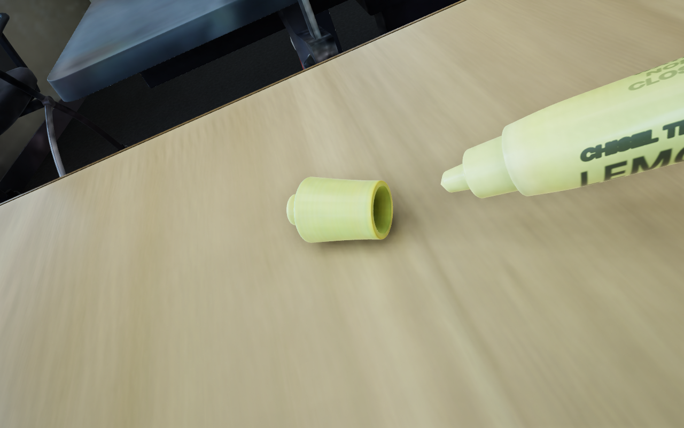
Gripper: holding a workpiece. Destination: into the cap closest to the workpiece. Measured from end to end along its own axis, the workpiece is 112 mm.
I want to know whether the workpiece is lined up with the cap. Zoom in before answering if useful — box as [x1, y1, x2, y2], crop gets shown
[290, 60, 610, 380]
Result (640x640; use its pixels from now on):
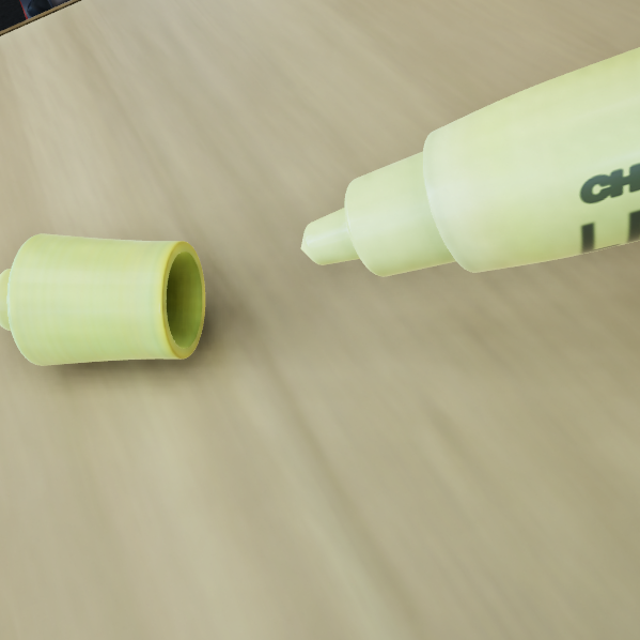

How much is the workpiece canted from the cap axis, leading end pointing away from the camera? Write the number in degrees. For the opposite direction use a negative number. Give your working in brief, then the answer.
If it were straight, the workpiece would be seen about 75° from end-on
It's seen about 63° from end-on
Its back end leans 75 - 63 = 12° closer to the camera, so its leading end points farther from the camera
=> +12

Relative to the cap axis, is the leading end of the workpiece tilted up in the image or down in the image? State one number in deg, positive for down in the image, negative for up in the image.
+14

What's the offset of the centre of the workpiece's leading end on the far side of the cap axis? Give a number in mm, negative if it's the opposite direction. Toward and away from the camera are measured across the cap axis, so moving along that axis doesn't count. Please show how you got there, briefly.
Leading end at [301, 248], cap at [185, 300]
Gap along the axis ≈ 17.4 mm
Pushed straight in, it lands at [167, 252]
Its miss has a component of 17.5 px closer to the camera
Scale that way ≈ 2.92 px/mm
Offset = 17.5 / 2.92 = 6.0 mm
=> -6.0

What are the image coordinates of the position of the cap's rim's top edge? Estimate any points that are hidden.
[184, 251]

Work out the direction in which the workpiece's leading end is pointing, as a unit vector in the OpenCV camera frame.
[-0.75, 0.23, 0.62]

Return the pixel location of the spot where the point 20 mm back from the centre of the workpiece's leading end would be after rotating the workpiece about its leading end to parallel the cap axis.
[478, 244]
